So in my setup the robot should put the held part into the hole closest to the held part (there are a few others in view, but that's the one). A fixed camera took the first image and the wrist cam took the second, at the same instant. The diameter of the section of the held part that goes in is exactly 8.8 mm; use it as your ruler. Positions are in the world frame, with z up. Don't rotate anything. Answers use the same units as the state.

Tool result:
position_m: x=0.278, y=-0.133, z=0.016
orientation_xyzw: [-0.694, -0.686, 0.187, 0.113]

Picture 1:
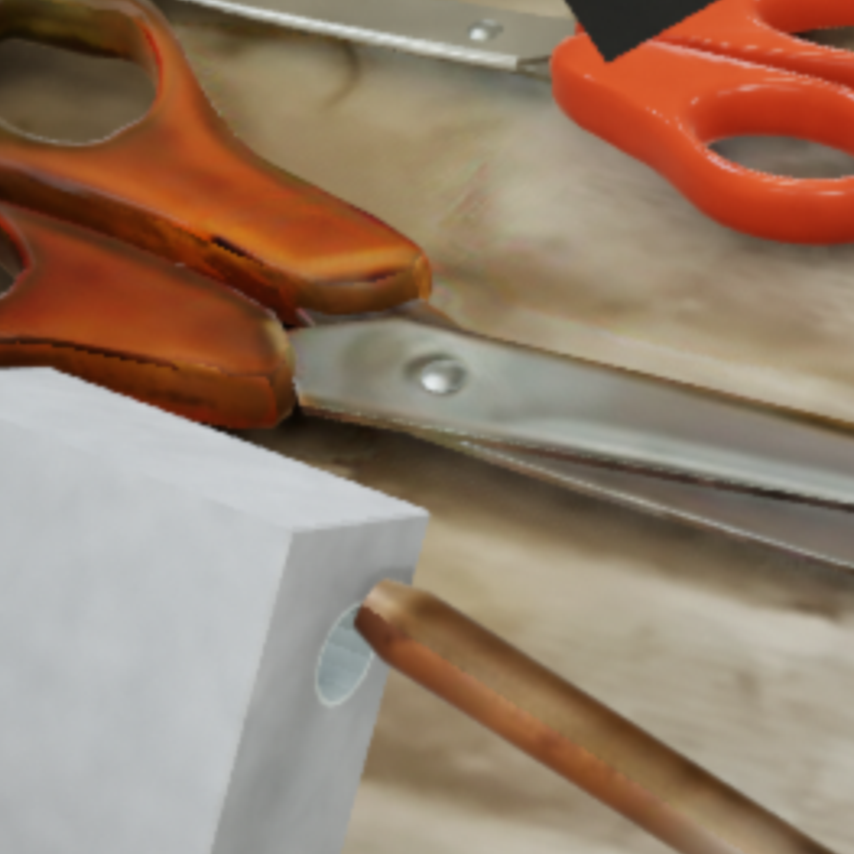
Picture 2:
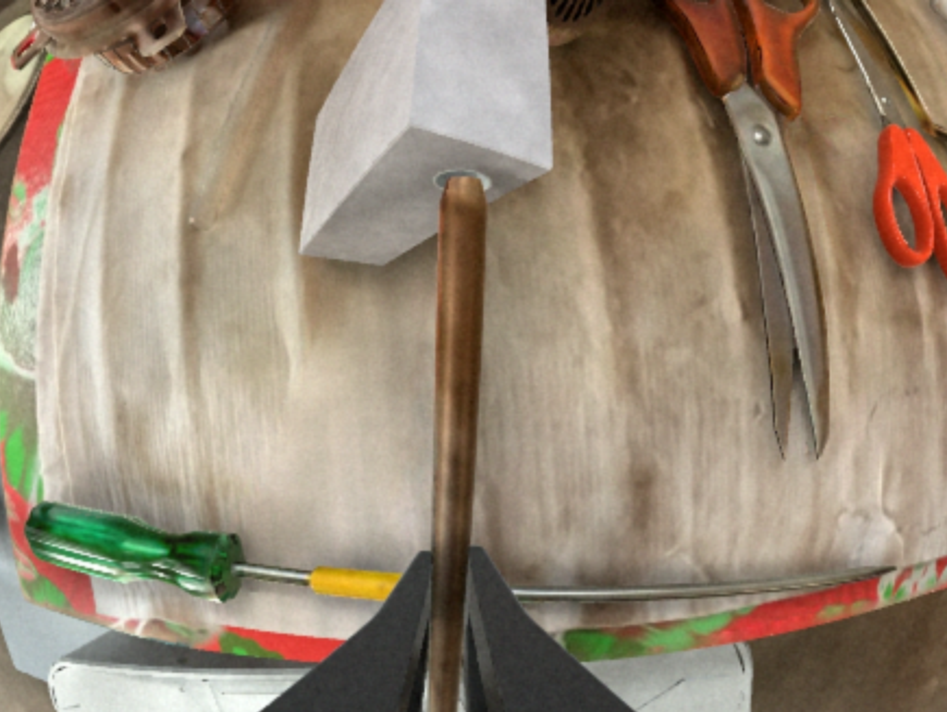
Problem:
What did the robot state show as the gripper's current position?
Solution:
x=0.278, y=-0.133, z=0.016

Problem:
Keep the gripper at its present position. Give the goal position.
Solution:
x=0.278, y=-0.133, z=0.016

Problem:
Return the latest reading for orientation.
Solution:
[-0.694, -0.686, 0.187, 0.113]
